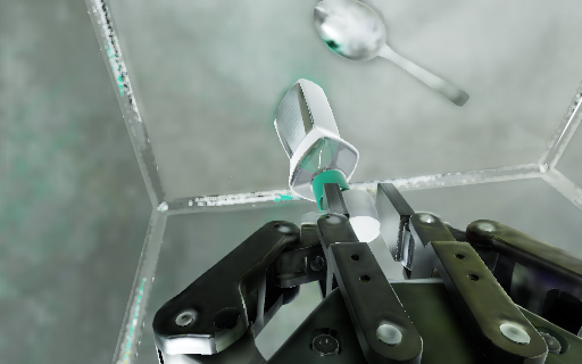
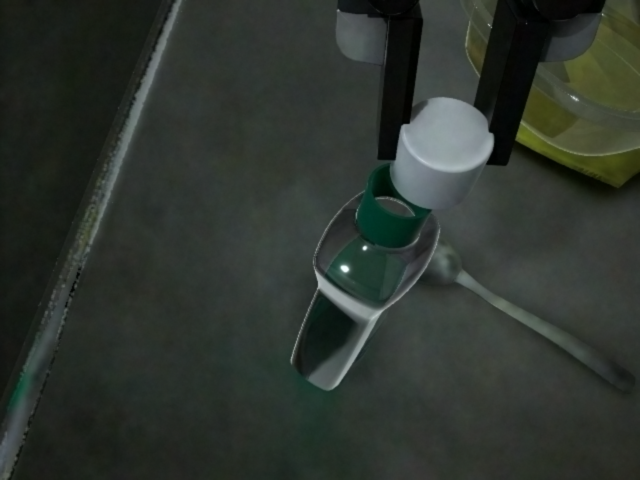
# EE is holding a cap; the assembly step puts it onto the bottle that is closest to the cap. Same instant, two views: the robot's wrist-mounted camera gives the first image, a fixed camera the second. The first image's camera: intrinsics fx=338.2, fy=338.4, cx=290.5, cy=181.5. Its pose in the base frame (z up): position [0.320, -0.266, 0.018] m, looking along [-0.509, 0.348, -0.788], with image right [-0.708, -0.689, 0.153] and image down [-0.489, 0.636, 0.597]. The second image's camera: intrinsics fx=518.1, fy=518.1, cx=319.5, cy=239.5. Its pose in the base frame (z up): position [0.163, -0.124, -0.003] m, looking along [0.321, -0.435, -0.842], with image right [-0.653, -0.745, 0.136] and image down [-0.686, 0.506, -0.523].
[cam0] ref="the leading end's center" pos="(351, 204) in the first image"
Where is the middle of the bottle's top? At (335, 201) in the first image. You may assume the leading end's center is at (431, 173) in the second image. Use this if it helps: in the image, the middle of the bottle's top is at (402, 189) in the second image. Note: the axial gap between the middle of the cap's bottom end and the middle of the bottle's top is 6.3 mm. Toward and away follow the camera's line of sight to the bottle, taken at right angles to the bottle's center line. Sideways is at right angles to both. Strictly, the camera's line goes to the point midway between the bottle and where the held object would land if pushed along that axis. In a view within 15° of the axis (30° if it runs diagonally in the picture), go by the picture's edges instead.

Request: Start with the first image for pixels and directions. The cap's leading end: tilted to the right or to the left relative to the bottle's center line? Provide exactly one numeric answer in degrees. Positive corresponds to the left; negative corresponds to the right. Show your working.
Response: Leading end at (351, 204)
10 mm back along its center line: (354, 219)
If it were straight, that would be at (357, 217)
The difference has a component of 2.5 px to the left
At about 2.01 px/mm, that's 2.5 / 2.01 = 1.2 mm
Its back end leans asin(1.2 / 10) = 7° that way, so its leading end points to the right
Final answer: -7
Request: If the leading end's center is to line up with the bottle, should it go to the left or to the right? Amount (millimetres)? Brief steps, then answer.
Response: Leading end at (351, 204), bottle at (335, 201)
Gap along the axis ≈ 6.3 mm
Pushed straight on, it lands at (347, 197)
Its miss has a component of 12.7 px to the right
Scale that way ≈ 1.86 px/mm
Offset = 12.7 / 1.86 = 6.8 mm
Final answer: left, 6.8 mm
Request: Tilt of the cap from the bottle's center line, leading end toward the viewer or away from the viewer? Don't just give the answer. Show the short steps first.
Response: Leading end at (351, 204)
10 mm back along its center line: (354, 219)
If it were straight, that would be at (357, 217)
The difference has a component of 0.7 px away from the viewer
At about 1.37 px/mm, that's 0.7 / 1.37 = 0.5 mm
Its back end leans asin(0.5 / 10) = 3° that way, so its leading end points toward the viewer
Final answer: toward
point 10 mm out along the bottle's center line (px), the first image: (340, 213)
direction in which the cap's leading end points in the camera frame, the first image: [-0.06, -0.68, 0.73]
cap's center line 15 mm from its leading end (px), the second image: (445, 139)
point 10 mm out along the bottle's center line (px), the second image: (412, 167)
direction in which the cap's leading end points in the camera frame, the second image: [-0.03, 0.45, 0.89]
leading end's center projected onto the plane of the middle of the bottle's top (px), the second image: (424, 187)
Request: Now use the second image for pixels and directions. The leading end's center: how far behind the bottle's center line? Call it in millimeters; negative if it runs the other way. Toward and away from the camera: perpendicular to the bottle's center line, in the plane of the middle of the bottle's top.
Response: 4.3
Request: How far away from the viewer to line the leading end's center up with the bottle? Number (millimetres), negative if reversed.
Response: -4.3
